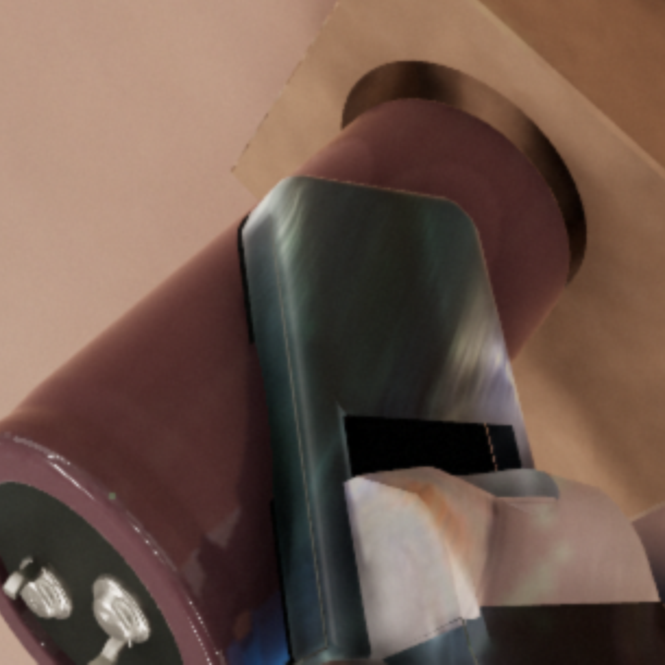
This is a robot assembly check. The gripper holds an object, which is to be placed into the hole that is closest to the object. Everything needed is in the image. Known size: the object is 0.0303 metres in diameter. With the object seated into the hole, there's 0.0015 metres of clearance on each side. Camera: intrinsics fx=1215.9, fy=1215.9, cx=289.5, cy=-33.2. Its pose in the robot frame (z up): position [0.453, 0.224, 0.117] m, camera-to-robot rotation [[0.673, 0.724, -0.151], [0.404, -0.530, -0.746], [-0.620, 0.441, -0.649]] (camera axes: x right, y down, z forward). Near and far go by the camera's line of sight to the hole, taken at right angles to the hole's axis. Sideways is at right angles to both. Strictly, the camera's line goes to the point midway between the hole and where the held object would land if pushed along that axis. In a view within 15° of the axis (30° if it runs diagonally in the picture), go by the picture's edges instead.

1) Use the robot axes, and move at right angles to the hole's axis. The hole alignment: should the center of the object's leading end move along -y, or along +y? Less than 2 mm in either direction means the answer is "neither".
neither
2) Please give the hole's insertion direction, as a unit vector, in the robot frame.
[0.00, 0.00, -1.00]
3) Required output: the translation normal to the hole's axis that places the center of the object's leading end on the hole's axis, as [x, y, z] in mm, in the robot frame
[-1.7, 0.0, 0.0]
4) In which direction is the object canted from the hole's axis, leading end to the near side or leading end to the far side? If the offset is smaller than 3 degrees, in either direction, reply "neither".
far side
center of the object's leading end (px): (449, 213)
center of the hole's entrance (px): (455, 184)
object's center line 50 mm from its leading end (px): (162, 514)
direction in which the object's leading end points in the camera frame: [0.58, -0.37, 0.72]
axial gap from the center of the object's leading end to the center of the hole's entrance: 3.6 mm
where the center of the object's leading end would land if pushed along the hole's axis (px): (466, 196)
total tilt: 6 degrees
